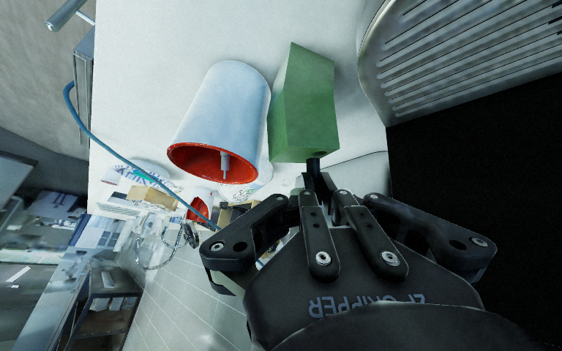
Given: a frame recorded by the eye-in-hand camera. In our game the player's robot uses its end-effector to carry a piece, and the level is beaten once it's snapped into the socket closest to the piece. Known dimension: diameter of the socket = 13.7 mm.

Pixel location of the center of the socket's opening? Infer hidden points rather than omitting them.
[319, 153]
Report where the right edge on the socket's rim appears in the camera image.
[327, 152]
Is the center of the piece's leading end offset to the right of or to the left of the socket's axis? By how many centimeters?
left, 0.63 cm
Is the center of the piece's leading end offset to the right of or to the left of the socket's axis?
left
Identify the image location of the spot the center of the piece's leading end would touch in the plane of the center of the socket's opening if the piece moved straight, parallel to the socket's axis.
[312, 155]
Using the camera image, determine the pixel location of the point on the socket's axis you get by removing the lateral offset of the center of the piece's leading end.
[319, 157]
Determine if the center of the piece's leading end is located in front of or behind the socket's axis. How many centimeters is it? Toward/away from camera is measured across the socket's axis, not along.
Hard to tell from this view: probably between 0.10 cm in front and 1.40 cm behind. A closer look or another angle would help.
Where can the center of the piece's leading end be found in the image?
[312, 159]
